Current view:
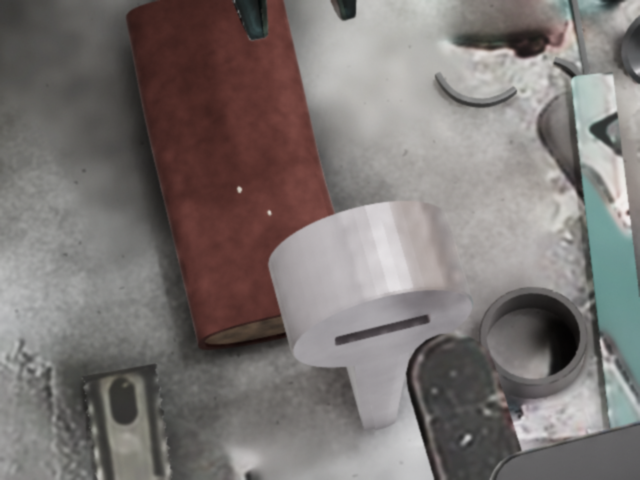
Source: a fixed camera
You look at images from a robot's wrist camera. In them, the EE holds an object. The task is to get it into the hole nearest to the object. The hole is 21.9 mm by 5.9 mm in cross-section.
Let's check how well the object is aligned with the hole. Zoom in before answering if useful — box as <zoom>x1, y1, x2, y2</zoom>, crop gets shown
<zoom>220, 150, 550, 480</zoom>
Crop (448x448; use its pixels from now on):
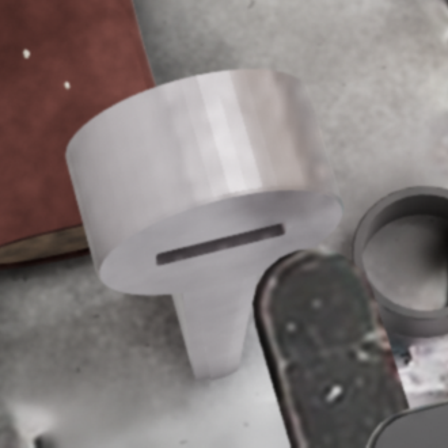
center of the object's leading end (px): [297, 253]
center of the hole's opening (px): [221, 244]
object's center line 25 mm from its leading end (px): [339, 393]
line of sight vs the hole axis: 71°
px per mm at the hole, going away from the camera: 2.0
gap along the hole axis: 3.9 mm
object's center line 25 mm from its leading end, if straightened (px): [338, 395]
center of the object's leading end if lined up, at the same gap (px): [227, 266]
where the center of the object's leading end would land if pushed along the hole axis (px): [290, 231]
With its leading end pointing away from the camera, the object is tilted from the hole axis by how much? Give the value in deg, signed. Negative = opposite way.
2
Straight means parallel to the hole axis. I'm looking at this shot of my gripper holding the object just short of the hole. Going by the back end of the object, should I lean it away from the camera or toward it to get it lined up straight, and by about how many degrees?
Away from the camera, 2°
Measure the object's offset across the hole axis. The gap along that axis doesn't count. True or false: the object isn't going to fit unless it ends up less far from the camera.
True
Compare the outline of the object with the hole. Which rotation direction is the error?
Counterclockwise
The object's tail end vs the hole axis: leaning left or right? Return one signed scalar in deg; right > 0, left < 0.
0
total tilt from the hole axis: 2°
